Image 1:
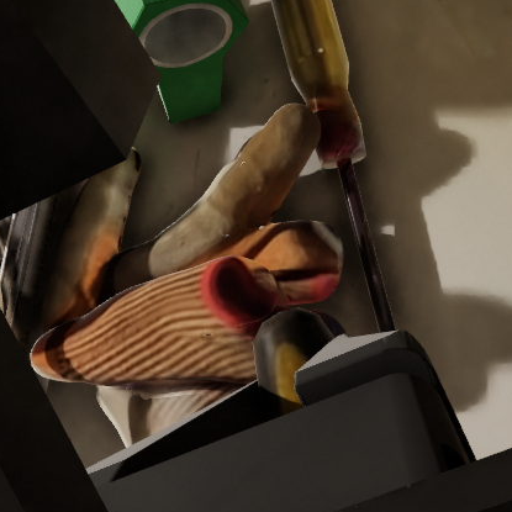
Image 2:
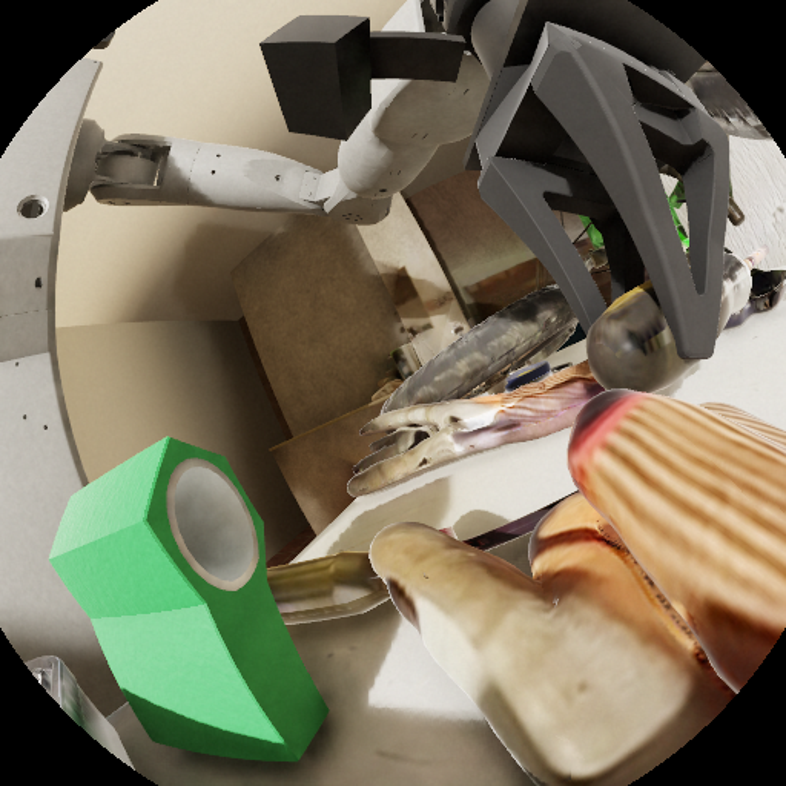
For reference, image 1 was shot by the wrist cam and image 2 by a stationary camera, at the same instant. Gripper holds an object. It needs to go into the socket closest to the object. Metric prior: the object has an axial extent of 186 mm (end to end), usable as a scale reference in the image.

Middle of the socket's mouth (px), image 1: (186, 37)
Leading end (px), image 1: (279, 312)
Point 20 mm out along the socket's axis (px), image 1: (204, 84)
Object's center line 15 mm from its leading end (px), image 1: (298, 360)
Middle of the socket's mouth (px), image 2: (217, 522)
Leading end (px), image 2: (602, 368)
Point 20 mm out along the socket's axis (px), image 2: (283, 497)
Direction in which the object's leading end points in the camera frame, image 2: [-0.91, 0.42, -0.06]
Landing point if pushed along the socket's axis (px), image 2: (218, 546)
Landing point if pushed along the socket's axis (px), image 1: (180, 49)
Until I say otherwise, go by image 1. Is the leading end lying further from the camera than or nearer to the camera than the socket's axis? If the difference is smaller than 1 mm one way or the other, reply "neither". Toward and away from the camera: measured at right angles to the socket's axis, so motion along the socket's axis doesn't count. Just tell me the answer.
Further
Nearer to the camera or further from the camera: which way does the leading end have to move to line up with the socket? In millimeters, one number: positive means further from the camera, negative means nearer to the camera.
-5.5
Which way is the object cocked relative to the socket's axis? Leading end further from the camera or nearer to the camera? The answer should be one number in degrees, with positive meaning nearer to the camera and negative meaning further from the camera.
0
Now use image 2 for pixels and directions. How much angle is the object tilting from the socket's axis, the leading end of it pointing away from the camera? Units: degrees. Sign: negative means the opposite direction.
-1
